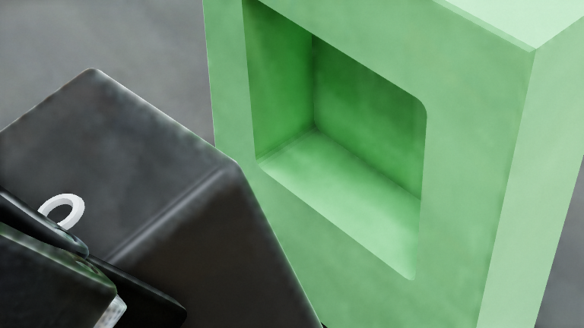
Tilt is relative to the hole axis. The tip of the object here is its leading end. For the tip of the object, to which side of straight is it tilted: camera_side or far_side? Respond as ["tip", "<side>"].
["tip", "camera_side"]
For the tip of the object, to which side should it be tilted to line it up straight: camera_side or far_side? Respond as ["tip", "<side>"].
["tip", "far_side"]
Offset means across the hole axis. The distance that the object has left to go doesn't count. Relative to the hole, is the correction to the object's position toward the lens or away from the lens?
Away from the lens
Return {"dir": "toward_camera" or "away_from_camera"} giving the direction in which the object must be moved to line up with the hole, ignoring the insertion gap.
{"dir": "away_from_camera"}
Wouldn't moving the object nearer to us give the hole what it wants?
No
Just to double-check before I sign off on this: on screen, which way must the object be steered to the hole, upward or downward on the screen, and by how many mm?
Downward, 4.7 mm
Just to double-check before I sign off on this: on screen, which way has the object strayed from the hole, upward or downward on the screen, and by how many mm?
Upward, 4.7 mm
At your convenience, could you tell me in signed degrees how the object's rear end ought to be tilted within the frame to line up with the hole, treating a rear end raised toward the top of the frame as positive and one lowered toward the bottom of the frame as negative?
+6°
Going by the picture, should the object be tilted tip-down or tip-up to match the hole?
tip-down
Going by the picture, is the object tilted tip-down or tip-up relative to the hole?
tip-up
